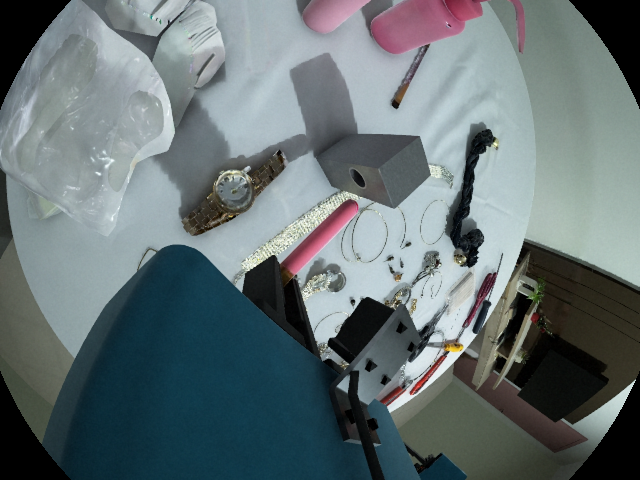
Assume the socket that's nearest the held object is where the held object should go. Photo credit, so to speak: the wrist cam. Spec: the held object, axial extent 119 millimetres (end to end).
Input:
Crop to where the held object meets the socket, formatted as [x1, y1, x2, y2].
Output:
[290, 130, 420, 260]
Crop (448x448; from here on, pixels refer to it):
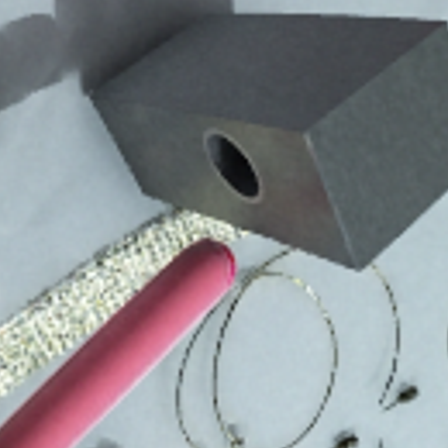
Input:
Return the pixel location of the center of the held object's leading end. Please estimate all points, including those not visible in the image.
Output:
(226,249)
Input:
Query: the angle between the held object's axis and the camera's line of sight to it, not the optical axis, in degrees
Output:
61°
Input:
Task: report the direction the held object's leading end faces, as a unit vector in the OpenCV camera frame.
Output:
[0.68, -0.68, 0.28]
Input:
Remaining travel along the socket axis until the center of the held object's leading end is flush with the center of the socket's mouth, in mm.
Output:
8.0 mm
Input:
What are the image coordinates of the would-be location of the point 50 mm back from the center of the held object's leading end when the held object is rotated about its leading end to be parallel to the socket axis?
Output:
(46,399)
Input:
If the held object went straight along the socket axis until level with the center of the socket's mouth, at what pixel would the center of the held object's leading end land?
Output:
(252,227)
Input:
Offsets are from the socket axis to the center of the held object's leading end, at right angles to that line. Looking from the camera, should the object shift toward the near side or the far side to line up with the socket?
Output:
Near side
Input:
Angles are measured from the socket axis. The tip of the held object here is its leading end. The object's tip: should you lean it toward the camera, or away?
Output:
toward
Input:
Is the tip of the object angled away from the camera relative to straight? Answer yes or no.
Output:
yes
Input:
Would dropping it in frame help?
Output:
No
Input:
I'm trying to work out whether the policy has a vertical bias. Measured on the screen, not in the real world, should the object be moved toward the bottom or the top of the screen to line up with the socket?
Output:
Top
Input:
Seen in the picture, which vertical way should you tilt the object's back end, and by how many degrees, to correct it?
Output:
Up, 4°
